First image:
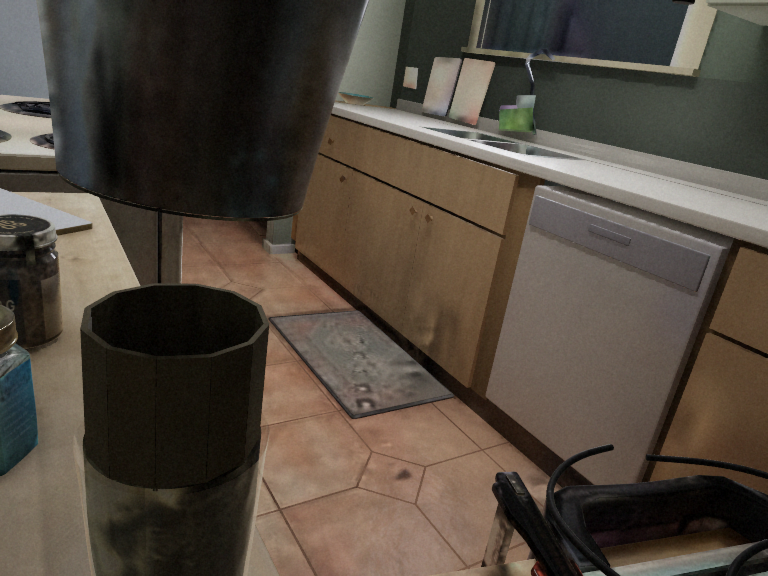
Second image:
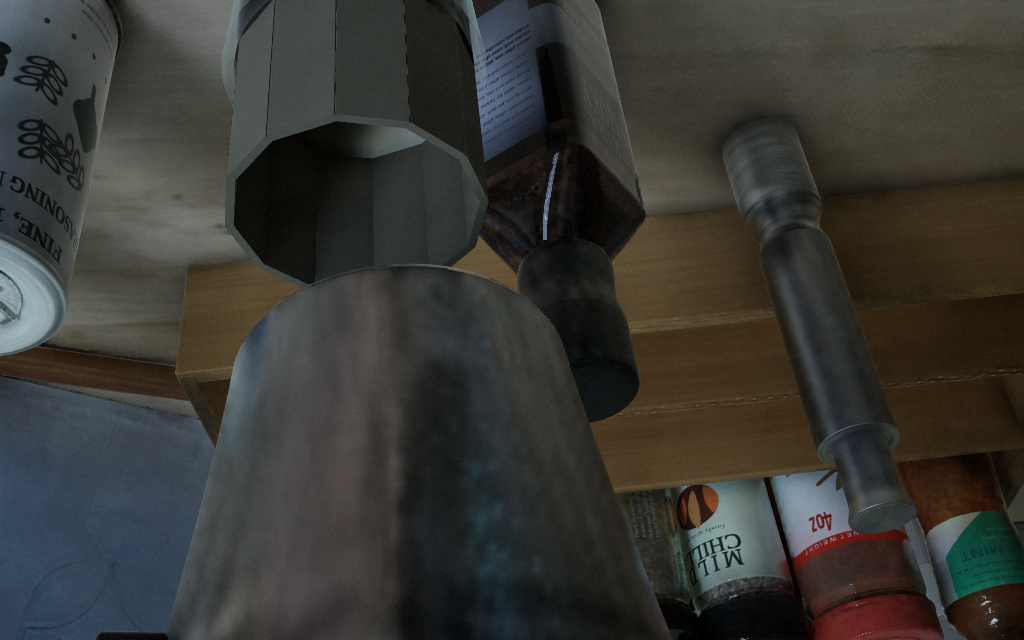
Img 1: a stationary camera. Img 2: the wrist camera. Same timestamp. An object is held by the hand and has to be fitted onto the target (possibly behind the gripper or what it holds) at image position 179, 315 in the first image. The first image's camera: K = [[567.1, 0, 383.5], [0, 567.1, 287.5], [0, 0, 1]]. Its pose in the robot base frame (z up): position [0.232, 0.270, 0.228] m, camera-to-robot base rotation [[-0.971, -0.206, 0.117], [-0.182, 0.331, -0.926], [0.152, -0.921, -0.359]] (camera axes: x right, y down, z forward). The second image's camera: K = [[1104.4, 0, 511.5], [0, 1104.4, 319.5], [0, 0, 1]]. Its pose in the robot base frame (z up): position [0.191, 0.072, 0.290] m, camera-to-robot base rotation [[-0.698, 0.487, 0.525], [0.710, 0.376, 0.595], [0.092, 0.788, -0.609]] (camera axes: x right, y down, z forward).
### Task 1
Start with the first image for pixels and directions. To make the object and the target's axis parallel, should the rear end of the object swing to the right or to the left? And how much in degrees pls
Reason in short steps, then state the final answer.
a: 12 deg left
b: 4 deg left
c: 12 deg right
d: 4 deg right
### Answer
Leading end at x=188, y=187
30 mm back along its center line: x=204, y=36
If it were straight, that would be at x=192, y=34
The difference has a component of 12.6 px to the right
At about 5.49 px/mm, that's 12.6 / 5.49 = 2.3 mm
Its rear end leans asin(2.3 / 30) = 4° that way, so its leading end points to the left
=> b
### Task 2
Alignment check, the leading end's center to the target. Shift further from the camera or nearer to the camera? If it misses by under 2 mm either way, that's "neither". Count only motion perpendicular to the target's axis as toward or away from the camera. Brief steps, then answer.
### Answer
The first image: leading end at x=188, y=187, target at x=179, y=315
The second image: leading end at x=402, y=381, target at x=357, y=214
Let g be the gap along the axis, d the offset away from the first image's camera, and s the offset to the right in the first image
s ≈ 1.1 mm
In the first image it looks 27.3 mm out along the axis: 0.9 g + 0.43 d = 27.3
In the second image it looks 6.2 mm across the axis (right is positive): -0.98 d + 0.18 s = 6.2
Solving: g = 33.3 mm, d = -6.1 mm
=> Further
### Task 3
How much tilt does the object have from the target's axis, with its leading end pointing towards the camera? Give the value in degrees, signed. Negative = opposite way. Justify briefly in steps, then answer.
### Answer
If it were straight, the object would be seen about 77° from end-on
It's seen about 77° from end-on
Its rear end leans 77 - 77 = 0°
=> 0
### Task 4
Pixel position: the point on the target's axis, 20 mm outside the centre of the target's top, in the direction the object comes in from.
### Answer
x=181, y=237
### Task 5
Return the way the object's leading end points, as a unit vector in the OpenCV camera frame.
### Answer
[-0.22, 0.92, 0.32]
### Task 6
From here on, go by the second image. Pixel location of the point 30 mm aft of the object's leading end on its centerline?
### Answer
x=410, y=564
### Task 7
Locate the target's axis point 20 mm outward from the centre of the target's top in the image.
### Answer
x=358, y=310
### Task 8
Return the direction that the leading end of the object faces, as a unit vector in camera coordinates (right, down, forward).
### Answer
[-0.10, -0.74, 0.67]
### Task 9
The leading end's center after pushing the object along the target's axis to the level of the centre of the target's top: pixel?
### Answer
x=395, y=214
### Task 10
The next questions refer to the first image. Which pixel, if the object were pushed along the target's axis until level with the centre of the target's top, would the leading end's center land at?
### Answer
x=184, y=327
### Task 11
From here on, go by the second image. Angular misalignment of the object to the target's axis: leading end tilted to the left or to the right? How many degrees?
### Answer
0 deg
